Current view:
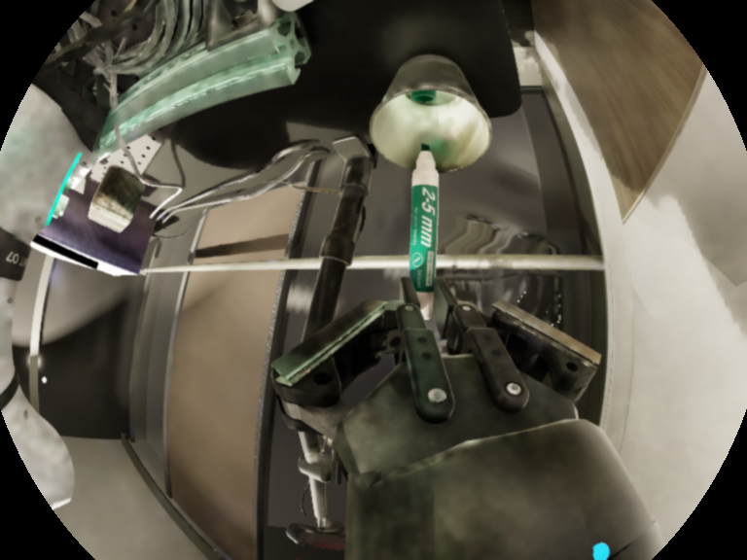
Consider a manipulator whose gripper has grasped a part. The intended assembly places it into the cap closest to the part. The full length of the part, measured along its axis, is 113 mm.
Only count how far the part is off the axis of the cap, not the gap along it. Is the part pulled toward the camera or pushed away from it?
pushed

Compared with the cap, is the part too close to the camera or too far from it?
Too far

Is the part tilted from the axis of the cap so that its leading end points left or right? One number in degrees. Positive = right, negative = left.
0

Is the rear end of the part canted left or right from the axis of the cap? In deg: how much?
0°

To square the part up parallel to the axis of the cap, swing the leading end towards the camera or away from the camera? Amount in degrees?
Towards, 13°

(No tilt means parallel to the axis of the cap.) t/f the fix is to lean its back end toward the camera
false
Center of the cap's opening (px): (423, 98)
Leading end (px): (424, 143)
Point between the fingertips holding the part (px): (420, 290)
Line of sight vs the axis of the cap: 70°
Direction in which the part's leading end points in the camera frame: [0.04, -0.99, -0.10]

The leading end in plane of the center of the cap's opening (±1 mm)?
No
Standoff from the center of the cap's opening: 29.7 mm
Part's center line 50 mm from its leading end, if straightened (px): (424, 217)
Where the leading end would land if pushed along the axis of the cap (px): (423, 102)
